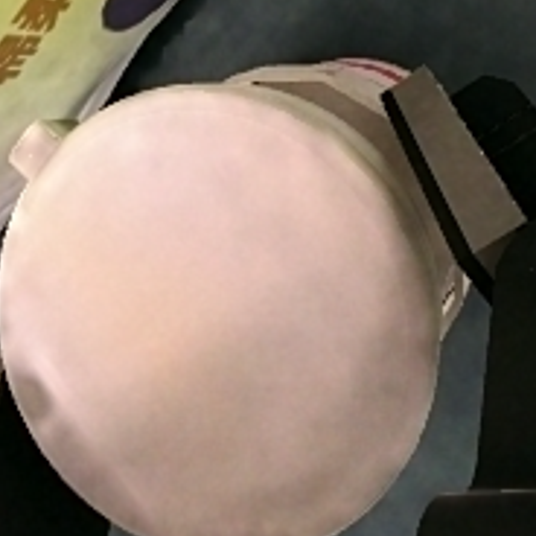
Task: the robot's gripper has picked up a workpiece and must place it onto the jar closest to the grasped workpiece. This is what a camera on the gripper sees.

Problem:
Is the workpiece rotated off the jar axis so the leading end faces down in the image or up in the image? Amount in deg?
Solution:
down, 6 degrees
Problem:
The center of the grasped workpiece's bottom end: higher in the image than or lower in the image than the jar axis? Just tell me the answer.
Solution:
lower
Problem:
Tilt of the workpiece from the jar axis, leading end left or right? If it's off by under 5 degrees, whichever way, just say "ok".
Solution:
left
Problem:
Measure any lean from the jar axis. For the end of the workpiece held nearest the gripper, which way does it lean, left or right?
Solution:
right
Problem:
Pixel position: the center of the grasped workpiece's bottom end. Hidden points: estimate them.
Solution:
[229, 288]
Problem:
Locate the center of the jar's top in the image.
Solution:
[287, 239]
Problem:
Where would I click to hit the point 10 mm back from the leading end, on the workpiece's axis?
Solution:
[205, 310]
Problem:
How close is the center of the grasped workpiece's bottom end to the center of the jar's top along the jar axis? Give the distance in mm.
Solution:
18.4 mm
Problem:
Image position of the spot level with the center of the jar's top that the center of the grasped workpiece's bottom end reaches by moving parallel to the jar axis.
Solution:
[276, 246]
